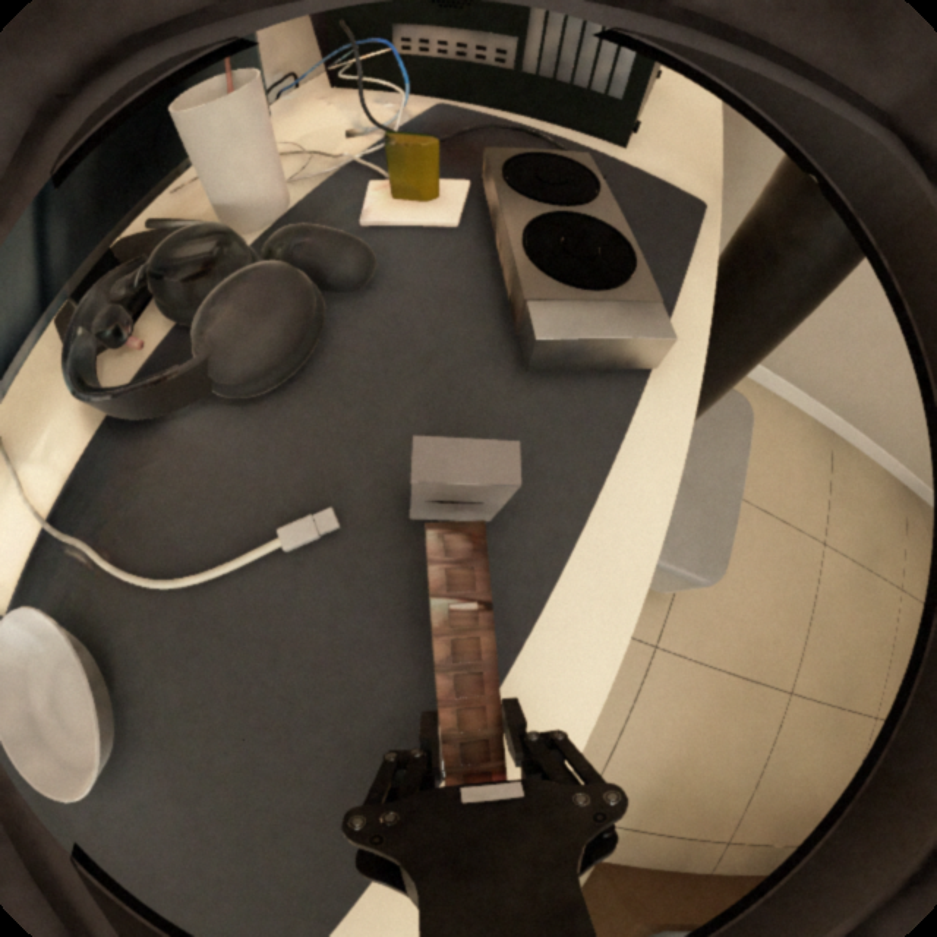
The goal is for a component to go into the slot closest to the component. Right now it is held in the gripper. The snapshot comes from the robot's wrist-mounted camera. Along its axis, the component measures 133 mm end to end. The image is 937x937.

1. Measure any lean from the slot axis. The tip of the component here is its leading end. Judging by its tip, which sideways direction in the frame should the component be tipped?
Right
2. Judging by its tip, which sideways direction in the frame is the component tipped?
Left
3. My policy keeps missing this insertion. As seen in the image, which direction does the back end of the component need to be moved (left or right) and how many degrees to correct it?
Left, 4.5 degrees
